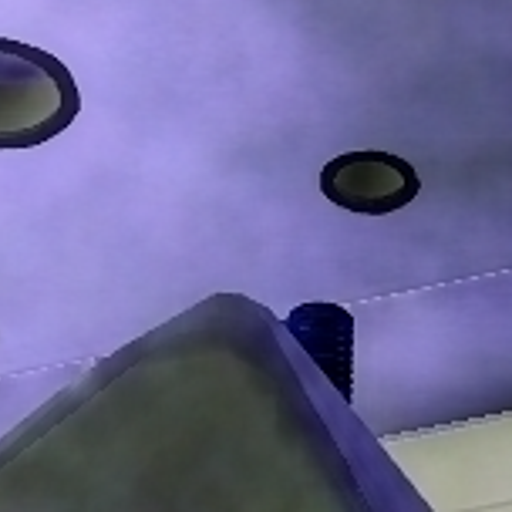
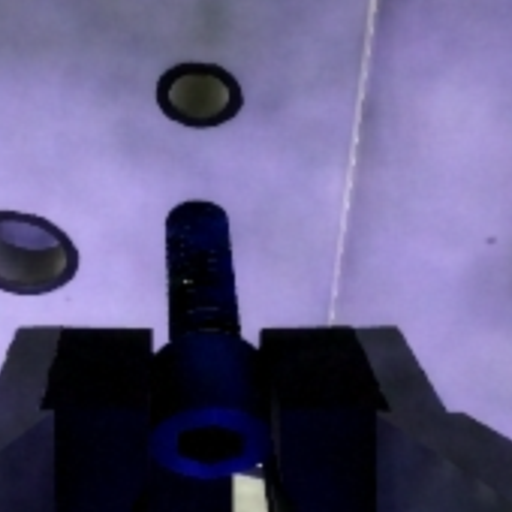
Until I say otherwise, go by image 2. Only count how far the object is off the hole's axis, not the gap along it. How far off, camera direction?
5 mm too far from the camera.
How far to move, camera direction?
5 mm toward the camera.
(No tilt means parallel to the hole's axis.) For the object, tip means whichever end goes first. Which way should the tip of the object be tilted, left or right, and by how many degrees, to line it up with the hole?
Right, 5 degrees
